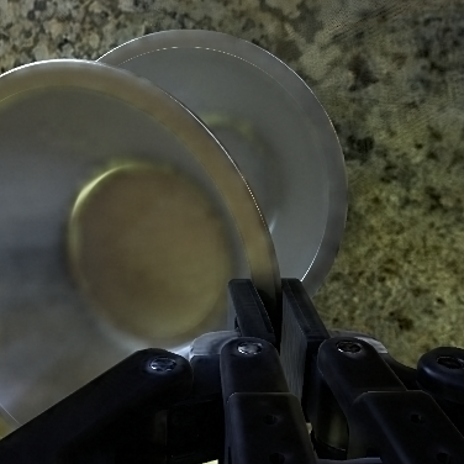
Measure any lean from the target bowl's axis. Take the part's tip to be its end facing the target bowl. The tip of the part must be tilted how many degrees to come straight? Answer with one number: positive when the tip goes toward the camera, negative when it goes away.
-13°
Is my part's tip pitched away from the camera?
No.
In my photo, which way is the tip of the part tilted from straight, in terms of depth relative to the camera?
Toward the camera
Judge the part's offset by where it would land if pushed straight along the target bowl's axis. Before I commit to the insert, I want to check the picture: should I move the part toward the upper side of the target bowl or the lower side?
Move it toward the upper side in the picture.
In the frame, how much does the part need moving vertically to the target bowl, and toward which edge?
17.6 mm, toward the top edge
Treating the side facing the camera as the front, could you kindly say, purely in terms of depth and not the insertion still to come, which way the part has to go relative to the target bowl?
Toward the front
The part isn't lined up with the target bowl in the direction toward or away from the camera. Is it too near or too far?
Too far
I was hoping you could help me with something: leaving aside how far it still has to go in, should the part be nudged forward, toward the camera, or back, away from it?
forward
